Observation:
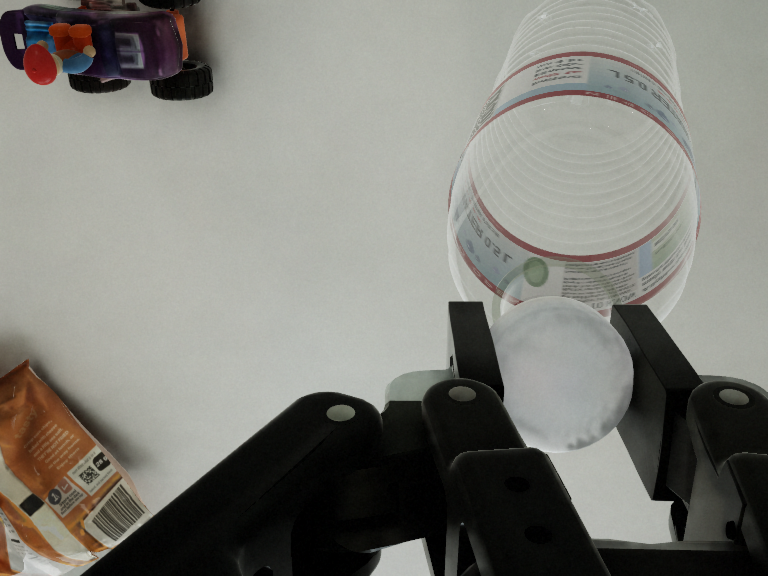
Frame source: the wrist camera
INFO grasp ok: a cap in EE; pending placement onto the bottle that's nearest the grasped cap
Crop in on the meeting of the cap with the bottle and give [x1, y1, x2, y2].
[410, 260, 670, 520]
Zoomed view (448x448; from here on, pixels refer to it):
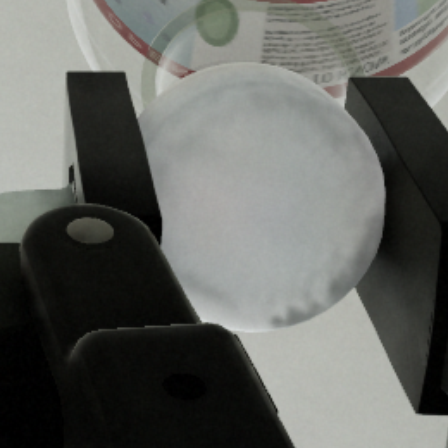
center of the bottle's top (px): (243, 140)
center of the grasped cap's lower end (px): (240, 184)
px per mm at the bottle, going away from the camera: 7.0
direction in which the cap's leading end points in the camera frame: [0.02, -0.17, 0.98]
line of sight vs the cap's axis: 18°
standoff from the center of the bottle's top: 8.2 mm
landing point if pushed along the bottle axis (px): (247, 144)

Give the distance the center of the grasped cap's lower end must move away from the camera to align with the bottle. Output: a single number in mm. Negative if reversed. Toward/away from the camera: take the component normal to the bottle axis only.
-0.4

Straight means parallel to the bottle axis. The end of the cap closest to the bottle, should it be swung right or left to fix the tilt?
It should be swung right.

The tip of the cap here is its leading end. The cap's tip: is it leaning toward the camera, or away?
away

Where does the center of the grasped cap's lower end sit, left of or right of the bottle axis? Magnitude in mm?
right, 0.5 mm
